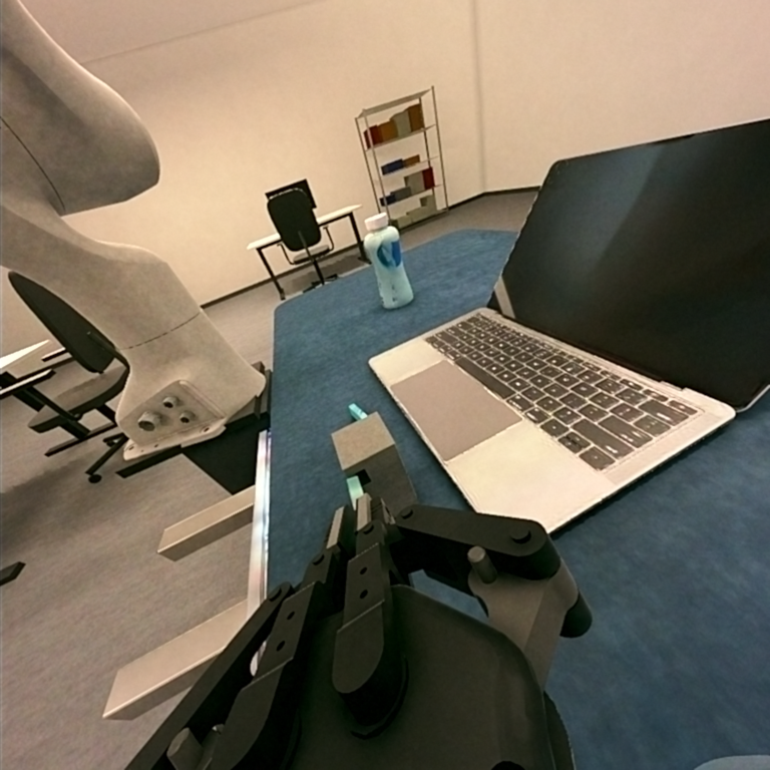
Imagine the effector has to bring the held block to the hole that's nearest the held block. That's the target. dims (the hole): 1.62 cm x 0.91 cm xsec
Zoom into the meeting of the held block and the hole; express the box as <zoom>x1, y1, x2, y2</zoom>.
<zoom>290, 440, 400, 550</zoom>
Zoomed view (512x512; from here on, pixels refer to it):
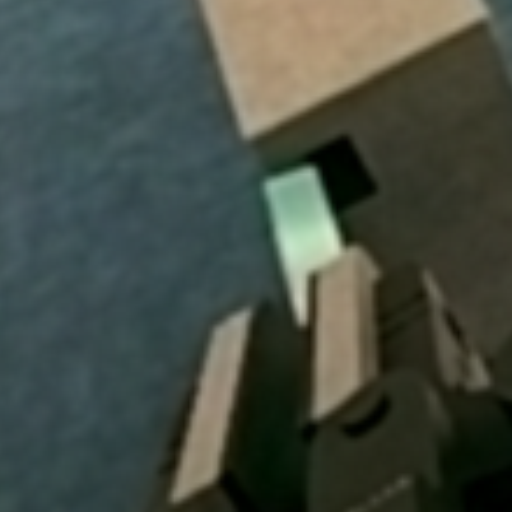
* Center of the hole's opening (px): (337, 176)
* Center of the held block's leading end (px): (295, 204)
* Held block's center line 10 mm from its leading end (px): (312, 259)
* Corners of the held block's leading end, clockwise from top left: (264, 180), (313, 164), (324, 227), (277, 243)
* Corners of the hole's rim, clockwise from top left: (290, 161), (347, 131), (380, 191), (327, 220)
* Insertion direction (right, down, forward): [-0.36, -0.49, 0.79]
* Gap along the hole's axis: 0.8 mm
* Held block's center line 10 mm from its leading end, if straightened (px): (313, 259)
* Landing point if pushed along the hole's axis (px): (293, 200)
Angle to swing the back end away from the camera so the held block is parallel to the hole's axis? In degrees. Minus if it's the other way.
1
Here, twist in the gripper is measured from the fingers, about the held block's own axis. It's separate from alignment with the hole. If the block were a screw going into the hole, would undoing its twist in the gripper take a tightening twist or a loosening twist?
It would take a loosening twist of 21 degrees.
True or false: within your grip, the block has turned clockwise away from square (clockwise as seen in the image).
True
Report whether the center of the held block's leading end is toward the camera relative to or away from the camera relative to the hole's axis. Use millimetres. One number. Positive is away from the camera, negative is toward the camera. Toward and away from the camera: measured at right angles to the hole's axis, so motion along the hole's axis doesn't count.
1.0
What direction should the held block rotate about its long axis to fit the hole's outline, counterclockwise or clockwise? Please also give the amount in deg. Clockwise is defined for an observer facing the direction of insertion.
Counterclockwise, 14 deg
